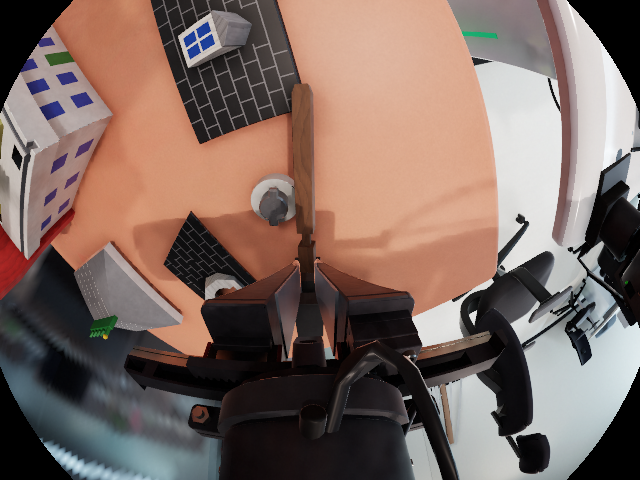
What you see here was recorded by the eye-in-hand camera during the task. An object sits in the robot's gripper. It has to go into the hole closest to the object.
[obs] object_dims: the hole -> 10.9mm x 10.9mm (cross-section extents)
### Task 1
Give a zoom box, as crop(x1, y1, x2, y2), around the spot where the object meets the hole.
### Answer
crop(250, 200, 350, 300)
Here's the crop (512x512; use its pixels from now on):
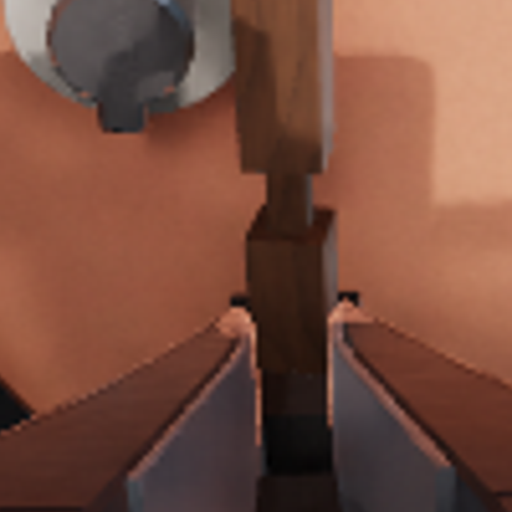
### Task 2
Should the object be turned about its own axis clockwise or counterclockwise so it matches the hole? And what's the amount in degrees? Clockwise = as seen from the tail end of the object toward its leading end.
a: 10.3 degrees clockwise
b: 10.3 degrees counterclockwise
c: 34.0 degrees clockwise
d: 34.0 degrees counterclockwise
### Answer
b
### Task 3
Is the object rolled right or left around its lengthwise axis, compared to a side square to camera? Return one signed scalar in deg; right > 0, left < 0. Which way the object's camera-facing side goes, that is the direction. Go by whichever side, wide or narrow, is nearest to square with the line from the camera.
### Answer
-11.6
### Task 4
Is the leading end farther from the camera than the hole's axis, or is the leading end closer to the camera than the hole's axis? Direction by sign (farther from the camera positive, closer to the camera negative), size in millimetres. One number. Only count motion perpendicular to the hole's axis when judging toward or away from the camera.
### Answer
3.4
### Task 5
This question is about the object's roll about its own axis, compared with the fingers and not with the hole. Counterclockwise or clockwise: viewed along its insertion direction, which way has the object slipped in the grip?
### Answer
It has slipped clockwise in the grip.
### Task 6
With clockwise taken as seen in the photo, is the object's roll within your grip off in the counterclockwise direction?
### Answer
No
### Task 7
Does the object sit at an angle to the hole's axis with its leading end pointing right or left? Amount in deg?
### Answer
Left, 0.5 degrees
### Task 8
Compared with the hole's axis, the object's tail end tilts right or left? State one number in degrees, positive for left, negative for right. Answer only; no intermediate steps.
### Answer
-0.5
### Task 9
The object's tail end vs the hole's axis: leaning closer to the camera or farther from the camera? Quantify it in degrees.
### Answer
Farther, 10.1 degrees
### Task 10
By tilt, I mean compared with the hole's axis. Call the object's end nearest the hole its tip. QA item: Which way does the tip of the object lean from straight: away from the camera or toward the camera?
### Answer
The tip leans 10.1° toward the camera.
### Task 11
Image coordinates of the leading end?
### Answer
(296, 352)
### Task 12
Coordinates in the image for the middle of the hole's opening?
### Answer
(301, 444)
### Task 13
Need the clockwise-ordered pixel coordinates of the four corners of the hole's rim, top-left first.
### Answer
(262, 416), (338, 413), (341, 472), (261, 475)
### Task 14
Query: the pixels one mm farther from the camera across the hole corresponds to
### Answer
5.4
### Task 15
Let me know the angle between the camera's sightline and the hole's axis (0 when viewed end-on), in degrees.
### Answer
40.6 degrees
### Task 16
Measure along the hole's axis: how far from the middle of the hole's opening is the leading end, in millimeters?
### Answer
14.8 mm
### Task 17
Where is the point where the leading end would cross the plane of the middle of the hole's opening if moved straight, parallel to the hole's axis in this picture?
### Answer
(300, 426)
